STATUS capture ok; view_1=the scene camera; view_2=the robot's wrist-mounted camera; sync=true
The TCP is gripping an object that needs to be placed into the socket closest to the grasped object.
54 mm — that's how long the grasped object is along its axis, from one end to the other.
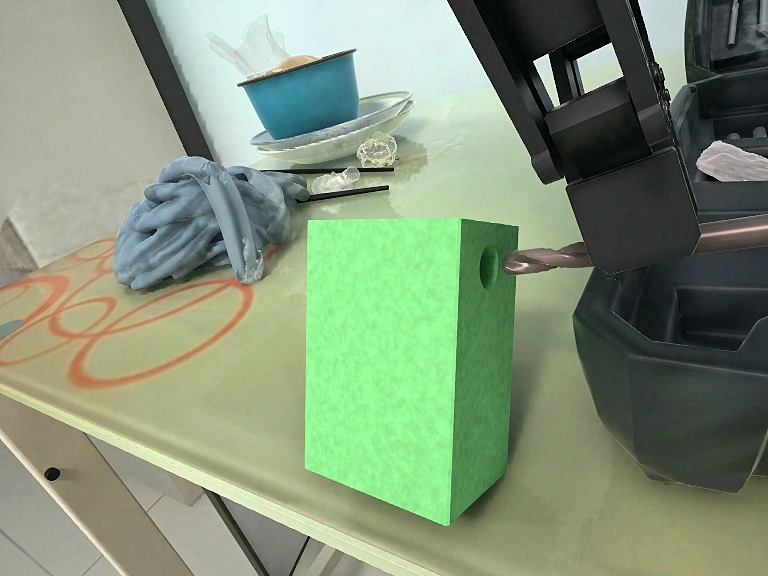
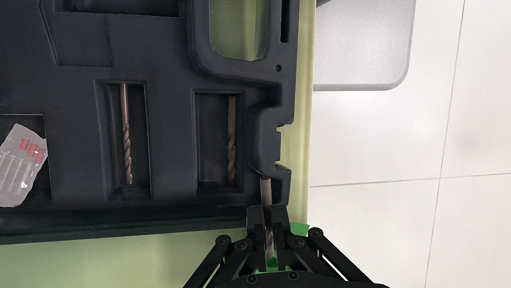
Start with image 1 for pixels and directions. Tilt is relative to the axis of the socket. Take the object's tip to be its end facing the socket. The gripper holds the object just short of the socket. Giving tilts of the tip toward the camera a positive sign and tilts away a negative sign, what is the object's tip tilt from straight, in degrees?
+3°
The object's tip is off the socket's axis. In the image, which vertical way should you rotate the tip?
Up
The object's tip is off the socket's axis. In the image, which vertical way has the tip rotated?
Down
